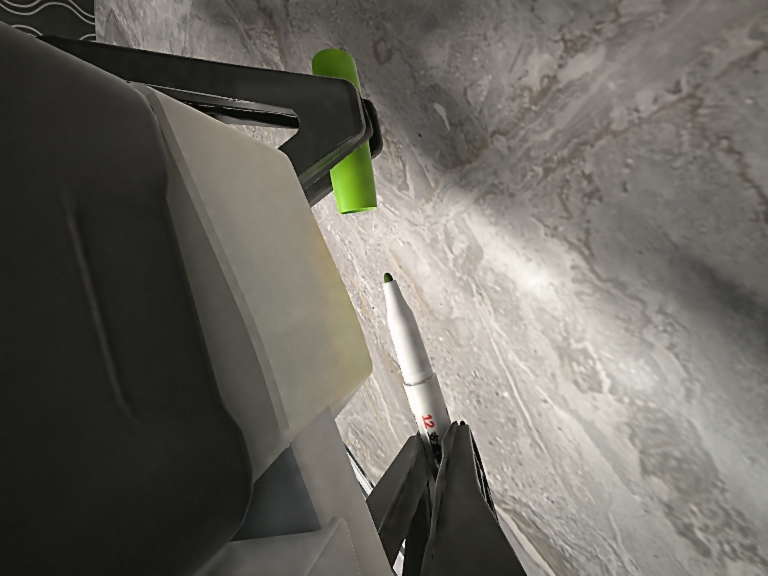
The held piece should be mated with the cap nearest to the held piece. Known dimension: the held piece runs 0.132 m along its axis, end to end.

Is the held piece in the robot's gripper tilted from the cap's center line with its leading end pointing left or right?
left

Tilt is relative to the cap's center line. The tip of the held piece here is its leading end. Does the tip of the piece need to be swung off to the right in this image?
Yes.

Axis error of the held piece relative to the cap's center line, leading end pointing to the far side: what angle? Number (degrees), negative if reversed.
1

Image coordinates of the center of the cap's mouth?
[358, 210]

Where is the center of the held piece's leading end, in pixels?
[386, 272]

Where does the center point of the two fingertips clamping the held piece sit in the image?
[444, 447]

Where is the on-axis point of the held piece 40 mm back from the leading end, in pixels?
[427, 402]

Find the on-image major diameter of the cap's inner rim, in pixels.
34 px

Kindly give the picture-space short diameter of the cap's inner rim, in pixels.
3 px

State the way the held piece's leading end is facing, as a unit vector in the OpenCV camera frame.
[-0.30, -0.95, -0.08]

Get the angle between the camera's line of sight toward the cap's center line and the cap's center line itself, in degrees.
85°

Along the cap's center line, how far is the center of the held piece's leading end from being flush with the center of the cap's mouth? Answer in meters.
0.0185 m

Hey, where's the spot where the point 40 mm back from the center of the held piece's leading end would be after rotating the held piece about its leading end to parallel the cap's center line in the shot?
[408, 406]

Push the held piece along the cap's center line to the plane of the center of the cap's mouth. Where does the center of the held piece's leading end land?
[375, 207]
